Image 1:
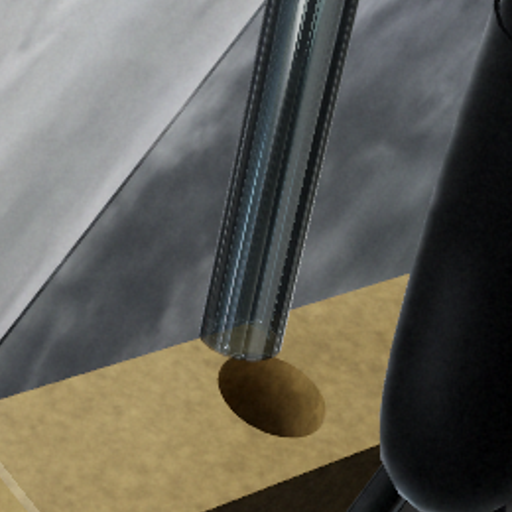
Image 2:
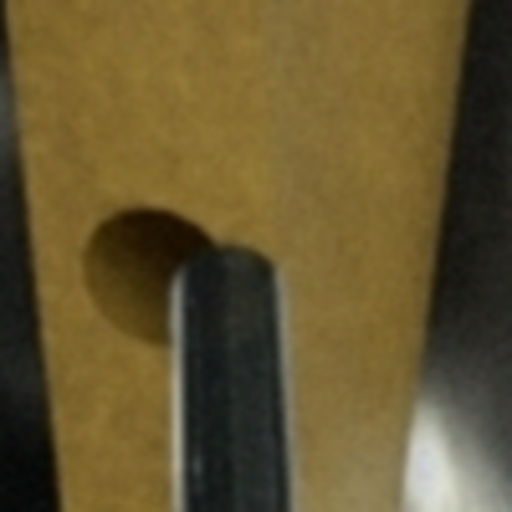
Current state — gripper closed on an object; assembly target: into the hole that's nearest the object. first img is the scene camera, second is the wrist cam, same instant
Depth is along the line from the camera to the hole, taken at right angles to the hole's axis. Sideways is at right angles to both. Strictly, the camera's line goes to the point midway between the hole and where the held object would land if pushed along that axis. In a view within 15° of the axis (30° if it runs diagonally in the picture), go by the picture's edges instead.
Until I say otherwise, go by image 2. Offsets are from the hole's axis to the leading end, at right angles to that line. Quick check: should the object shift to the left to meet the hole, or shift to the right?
It should shift to the left.
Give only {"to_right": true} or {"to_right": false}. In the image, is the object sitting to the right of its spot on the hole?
{"to_right": true}
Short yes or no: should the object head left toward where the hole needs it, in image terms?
Yes
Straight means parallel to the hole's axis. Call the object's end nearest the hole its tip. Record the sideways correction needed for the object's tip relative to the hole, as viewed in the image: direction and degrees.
Right, 13°
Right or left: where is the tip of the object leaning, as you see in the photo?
left
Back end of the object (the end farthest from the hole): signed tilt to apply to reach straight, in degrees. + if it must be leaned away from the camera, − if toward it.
7°
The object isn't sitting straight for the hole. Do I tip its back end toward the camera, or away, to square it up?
Away
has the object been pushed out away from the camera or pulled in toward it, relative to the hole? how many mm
pulled in toward the camera, 3.5 mm
